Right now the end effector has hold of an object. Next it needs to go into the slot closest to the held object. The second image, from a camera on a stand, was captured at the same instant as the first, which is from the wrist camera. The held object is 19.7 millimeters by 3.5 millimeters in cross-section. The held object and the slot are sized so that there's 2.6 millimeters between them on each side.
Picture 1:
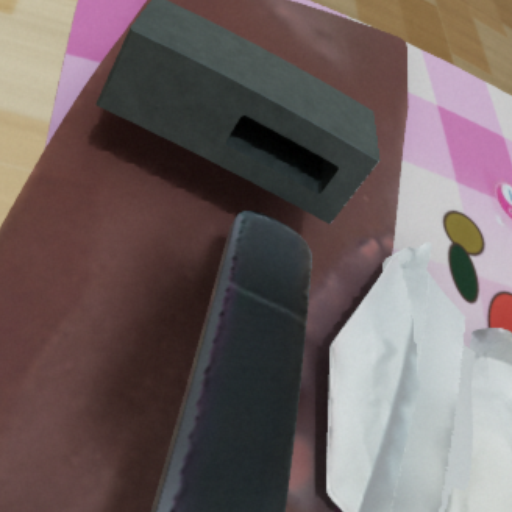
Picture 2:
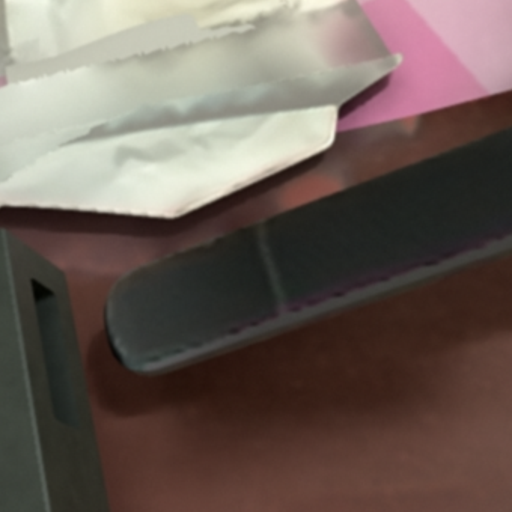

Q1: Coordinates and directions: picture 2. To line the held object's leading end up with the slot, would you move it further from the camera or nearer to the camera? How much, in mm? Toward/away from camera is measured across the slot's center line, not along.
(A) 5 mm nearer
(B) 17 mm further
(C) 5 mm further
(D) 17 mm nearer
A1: D

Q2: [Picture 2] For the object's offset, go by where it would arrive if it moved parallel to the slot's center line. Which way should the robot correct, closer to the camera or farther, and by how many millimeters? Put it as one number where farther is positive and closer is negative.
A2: -17 mm

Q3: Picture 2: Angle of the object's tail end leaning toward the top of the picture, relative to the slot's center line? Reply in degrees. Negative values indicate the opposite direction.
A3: -1

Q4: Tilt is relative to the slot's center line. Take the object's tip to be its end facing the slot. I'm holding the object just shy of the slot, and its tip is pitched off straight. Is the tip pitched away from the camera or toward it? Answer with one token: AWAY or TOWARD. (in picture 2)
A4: AWAY

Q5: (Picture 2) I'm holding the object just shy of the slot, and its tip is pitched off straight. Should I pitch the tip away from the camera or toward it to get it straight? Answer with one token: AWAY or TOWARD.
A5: TOWARD
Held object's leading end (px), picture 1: (274, 225)
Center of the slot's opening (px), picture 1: (282, 155)
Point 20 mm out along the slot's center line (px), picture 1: (277, 203)
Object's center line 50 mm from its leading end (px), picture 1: (249, 368)
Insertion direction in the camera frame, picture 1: [0.22, -0.70, 0.68]
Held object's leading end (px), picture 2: (109, 333)
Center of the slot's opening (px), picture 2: (55, 352)
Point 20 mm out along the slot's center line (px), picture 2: (166, 310)
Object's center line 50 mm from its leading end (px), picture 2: (377, 237)
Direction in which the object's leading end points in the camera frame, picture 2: [-0.89, 0.33, 0.30]
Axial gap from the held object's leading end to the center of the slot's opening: 4 mm
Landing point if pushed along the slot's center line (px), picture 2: (89, 340)
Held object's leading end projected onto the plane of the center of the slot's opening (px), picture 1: (275, 216)
